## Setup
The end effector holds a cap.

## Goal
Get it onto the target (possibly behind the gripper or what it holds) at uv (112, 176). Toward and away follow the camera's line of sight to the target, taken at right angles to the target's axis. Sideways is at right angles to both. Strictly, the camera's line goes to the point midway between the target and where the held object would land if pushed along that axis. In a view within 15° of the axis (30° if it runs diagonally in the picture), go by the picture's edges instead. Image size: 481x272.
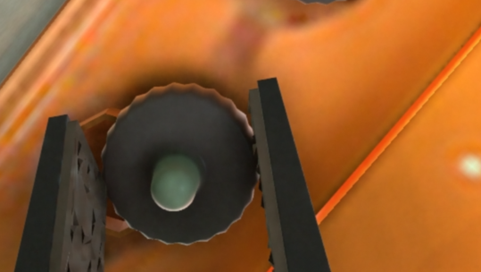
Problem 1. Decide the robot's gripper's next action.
Move the cap 13.0 mm to the left and 12.6 mm further from the camera. Then push it straight on.
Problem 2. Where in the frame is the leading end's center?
[182, 157]
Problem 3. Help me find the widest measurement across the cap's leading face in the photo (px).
155 px
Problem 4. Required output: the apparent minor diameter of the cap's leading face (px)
150 px
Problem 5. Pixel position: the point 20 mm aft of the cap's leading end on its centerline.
[174, 185]
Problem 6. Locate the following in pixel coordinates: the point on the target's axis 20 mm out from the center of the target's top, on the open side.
[93, 206]
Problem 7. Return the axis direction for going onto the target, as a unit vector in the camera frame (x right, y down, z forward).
[0.05, -0.10, 0.99]
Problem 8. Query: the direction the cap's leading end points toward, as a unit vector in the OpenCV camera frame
[0.03, -0.10, 0.99]
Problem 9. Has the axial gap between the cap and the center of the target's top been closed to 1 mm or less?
no
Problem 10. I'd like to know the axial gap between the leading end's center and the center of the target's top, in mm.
3.1 mm
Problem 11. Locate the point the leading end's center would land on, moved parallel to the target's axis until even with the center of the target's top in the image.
[183, 153]
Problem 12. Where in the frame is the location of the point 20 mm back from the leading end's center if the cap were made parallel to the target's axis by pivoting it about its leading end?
[172, 186]
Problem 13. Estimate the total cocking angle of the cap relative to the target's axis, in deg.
1 degree
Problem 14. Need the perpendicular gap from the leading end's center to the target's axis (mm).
18.1 mm
